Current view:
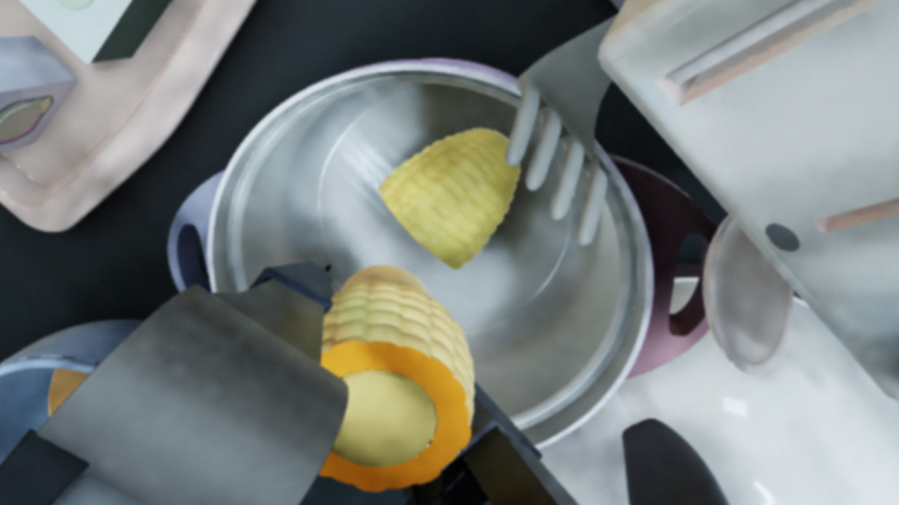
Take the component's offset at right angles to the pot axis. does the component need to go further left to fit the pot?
no

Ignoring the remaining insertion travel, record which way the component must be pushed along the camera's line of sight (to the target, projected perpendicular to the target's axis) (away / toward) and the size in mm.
Toward, 1.7 mm

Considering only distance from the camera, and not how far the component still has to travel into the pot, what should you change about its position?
Move it closer to the camera

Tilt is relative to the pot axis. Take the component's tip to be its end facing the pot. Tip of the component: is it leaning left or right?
Left.
